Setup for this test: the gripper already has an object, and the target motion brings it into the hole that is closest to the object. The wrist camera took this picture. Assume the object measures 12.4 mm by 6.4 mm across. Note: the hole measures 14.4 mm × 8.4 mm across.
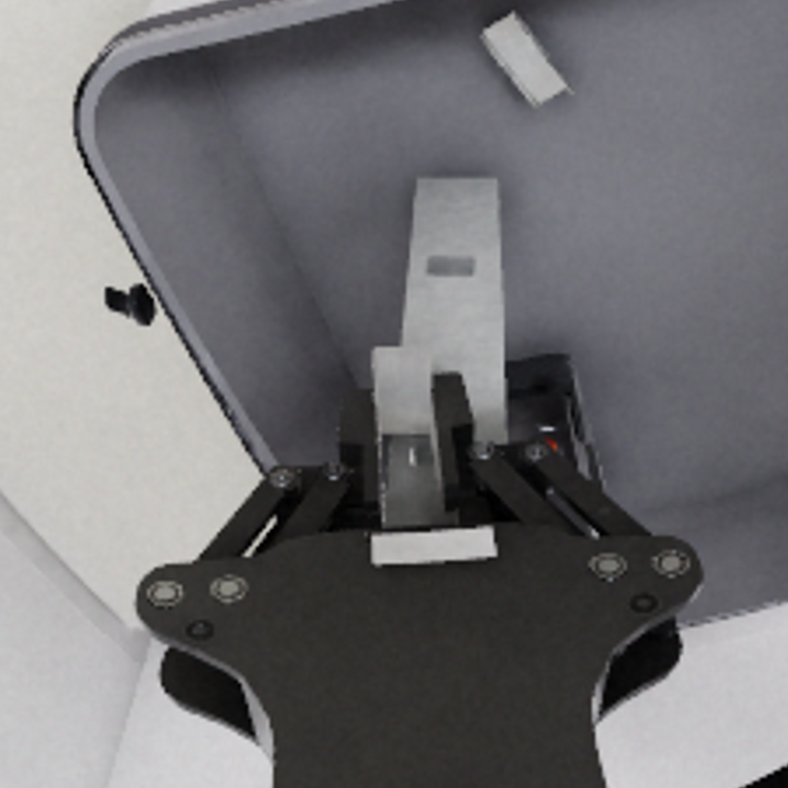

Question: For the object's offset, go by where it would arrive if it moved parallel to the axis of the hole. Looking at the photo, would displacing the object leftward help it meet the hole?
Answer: No
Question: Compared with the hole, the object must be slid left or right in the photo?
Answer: Right
